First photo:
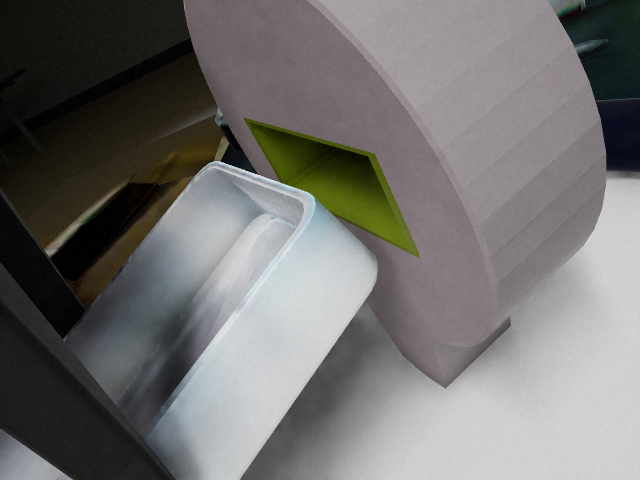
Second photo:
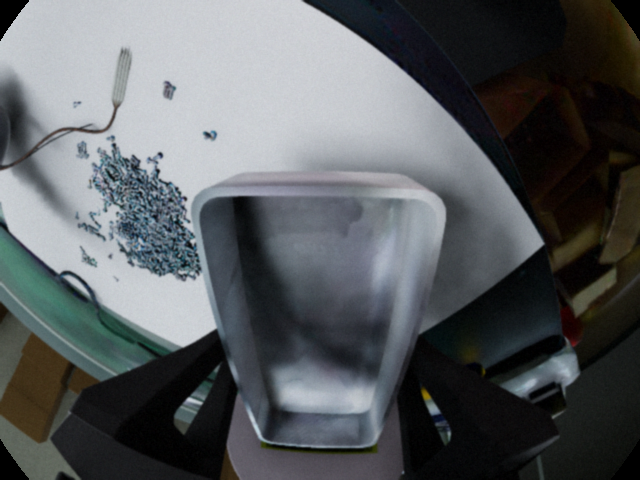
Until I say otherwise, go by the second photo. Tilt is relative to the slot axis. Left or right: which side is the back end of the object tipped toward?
Left
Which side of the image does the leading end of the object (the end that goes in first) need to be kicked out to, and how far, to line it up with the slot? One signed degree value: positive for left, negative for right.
2.8°
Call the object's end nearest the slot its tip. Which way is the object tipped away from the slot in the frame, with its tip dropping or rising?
dropping
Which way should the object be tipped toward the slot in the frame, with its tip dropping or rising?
rising
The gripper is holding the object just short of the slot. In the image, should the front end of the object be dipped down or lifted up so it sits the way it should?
up
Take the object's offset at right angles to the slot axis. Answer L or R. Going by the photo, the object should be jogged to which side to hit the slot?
R
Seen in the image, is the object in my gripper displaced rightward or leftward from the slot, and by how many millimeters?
Leftward, 2 mm
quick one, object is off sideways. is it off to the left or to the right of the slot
to the left
